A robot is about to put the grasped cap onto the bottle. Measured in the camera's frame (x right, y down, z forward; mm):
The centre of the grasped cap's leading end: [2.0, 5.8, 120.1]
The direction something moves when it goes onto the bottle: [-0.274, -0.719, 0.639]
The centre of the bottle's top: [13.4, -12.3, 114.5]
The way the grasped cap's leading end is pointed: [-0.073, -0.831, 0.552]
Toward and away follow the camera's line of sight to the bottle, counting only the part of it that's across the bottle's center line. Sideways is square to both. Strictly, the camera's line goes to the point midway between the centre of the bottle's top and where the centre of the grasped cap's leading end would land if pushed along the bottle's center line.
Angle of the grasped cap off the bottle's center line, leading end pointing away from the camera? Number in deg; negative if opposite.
-4
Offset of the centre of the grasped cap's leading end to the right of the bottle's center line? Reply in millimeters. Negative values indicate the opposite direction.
-18
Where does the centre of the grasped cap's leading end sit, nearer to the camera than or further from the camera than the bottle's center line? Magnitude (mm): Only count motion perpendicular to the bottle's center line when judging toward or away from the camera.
11 mm further
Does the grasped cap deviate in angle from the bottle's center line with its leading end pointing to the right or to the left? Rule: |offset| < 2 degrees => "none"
right
